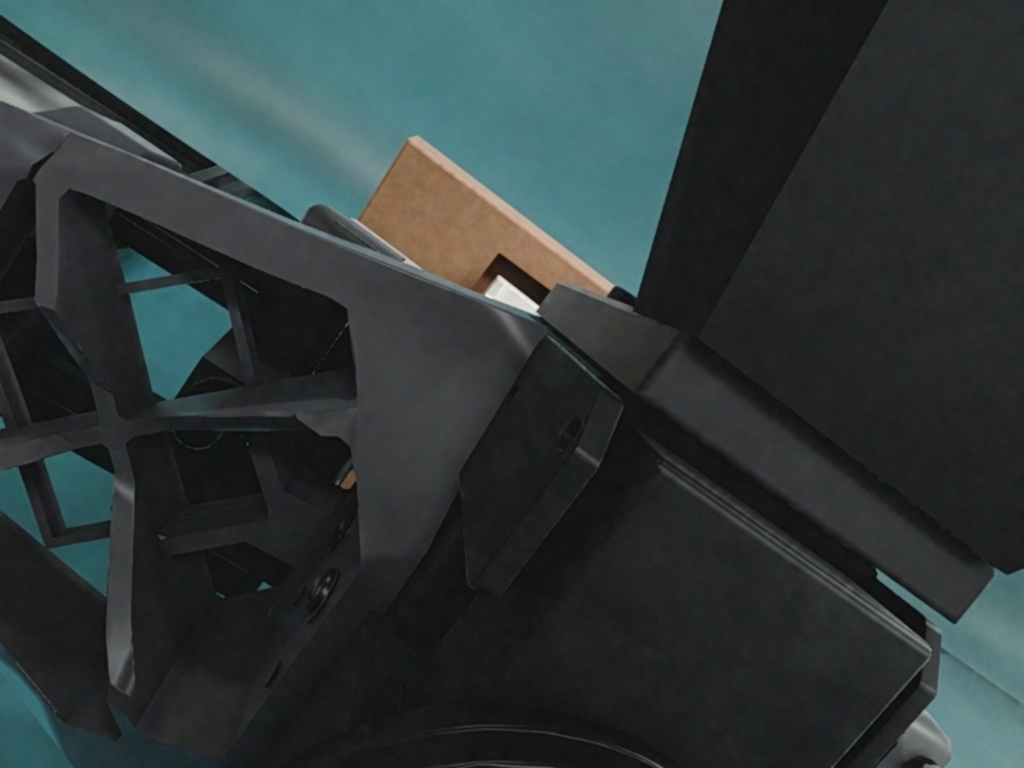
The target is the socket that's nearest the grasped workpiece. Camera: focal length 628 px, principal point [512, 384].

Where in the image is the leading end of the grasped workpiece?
[494, 331]

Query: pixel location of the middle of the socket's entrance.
[497, 315]

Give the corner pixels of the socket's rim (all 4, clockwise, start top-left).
[497, 250], [560, 297], [498, 374], [437, 332]

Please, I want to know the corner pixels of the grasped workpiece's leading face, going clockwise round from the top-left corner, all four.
[496, 273], [551, 315], [493, 384], [439, 346]

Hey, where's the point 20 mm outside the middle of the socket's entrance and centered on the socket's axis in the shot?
[493, 338]

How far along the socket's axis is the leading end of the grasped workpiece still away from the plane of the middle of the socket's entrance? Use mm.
6.0 mm

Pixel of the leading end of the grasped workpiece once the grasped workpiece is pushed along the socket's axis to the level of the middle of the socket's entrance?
[496, 324]

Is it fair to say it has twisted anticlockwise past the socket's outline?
No

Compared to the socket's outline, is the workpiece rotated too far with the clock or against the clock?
with

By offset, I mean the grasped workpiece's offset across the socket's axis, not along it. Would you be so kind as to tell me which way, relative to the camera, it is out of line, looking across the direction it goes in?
Away from the camera

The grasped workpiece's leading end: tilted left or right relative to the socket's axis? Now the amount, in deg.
Left, 1°
